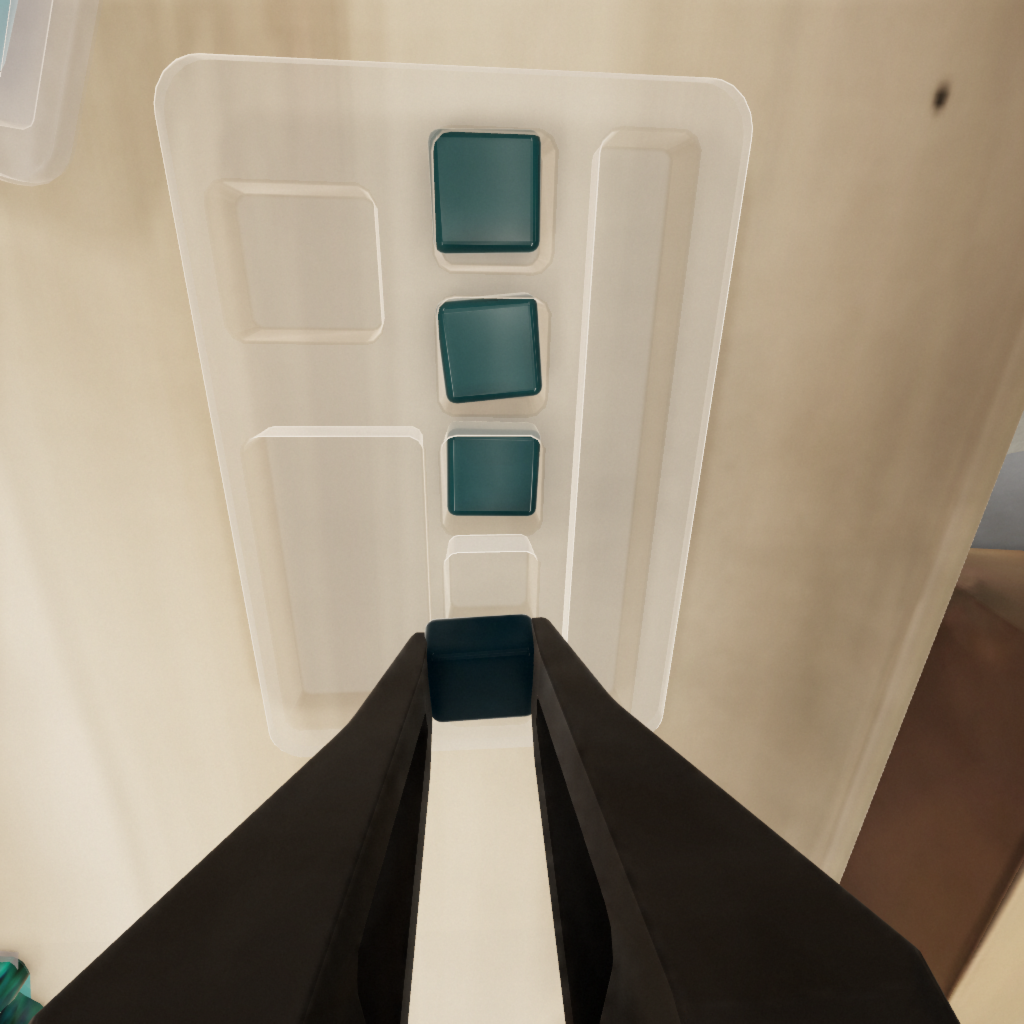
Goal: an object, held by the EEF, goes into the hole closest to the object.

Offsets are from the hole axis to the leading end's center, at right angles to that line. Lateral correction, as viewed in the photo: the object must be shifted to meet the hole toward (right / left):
Right
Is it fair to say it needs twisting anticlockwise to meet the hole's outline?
No
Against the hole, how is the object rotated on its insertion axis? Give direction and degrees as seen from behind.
Anticlockwise 3°
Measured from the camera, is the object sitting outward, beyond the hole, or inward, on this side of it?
Inward
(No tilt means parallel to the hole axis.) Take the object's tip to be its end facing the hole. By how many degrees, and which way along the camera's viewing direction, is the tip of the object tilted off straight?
11° toward the camera
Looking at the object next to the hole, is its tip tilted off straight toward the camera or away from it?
Its tip is tilted off toward the camera.
